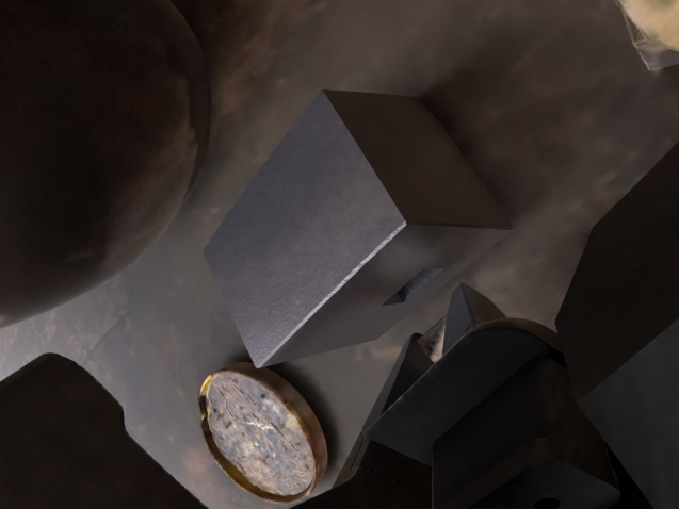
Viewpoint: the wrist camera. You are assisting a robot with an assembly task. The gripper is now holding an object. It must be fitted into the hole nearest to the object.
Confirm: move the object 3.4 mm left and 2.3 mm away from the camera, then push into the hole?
Not yet. Swing the object's tail end 8° left and 3° towards the camera, pivoting on its leading end. Turn it 10° counterclockwise, as seen from its tail end. Then make that move, and slide it straight in.

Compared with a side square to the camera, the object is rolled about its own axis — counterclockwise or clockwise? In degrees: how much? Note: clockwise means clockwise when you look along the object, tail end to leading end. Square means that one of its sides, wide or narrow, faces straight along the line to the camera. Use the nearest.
Counterclockwise, 20°
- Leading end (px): (445, 318)
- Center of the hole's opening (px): (412, 287)
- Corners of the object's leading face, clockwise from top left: (415, 340), (461, 300), (473, 297), (430, 335)
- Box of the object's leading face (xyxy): [415, 297, 473, 340]
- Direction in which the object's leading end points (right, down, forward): [-0.61, -0.78, 0.12]
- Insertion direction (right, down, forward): [-0.50, -0.85, 0.18]
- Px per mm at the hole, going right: 3.4
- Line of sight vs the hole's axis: 74°
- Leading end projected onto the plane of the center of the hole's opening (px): (421, 279)
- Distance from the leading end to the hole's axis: 4.1 mm
